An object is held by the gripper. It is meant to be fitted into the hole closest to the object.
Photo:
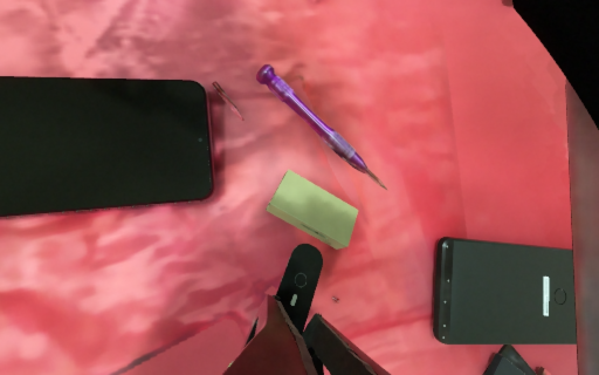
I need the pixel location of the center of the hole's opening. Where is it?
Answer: x=314, y=231
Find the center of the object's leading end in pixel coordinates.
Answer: x=311, y=245
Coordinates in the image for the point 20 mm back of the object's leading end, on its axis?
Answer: x=298, y=284
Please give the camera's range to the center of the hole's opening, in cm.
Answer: 12.1 cm
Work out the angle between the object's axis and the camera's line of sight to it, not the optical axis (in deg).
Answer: 75
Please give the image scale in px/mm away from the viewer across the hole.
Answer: 0.6
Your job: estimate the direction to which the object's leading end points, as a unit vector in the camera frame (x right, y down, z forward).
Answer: [0.34, -0.81, 0.48]
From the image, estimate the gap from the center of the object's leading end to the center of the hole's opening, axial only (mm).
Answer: 9.5
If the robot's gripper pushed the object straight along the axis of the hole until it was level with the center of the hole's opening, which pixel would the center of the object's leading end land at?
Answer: x=318, y=229
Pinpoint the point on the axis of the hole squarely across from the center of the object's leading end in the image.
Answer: x=308, y=246
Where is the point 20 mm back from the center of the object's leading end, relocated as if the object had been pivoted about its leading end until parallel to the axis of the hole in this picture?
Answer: x=297, y=284
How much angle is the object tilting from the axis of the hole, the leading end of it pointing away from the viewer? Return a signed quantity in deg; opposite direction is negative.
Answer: -2
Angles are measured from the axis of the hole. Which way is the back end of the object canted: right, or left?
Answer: It's canted right.
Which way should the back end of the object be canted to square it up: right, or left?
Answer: It should be canted left.
